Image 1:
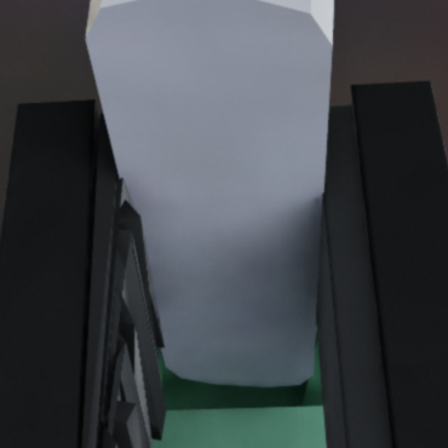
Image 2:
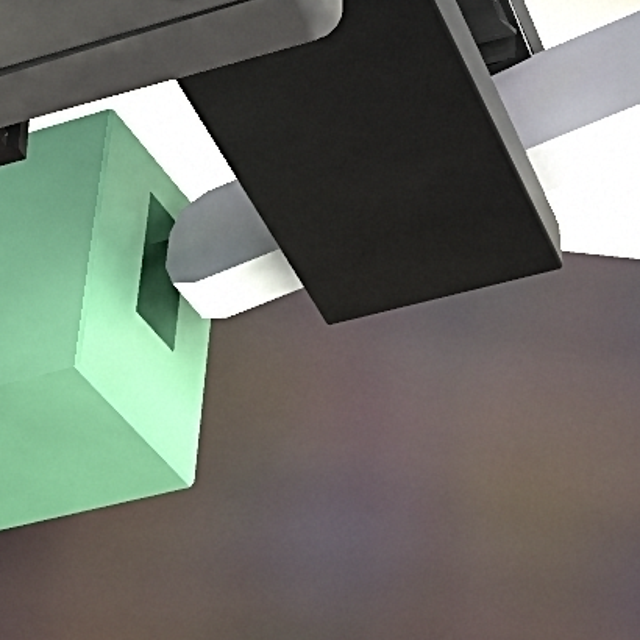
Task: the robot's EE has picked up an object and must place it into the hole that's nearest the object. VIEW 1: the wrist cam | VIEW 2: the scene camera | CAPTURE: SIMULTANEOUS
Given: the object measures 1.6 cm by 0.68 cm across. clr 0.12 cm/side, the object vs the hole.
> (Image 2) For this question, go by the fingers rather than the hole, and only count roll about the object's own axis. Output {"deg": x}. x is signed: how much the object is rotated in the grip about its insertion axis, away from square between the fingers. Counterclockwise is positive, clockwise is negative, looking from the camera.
{"deg": -5.8}

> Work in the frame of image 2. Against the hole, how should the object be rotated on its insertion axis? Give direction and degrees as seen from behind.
Anticlockwise 7.0°

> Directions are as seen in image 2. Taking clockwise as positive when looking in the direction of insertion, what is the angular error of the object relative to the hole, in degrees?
7.0°

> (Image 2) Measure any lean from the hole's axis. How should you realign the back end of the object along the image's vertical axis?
Tilt it down

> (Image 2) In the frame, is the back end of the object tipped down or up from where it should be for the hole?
up
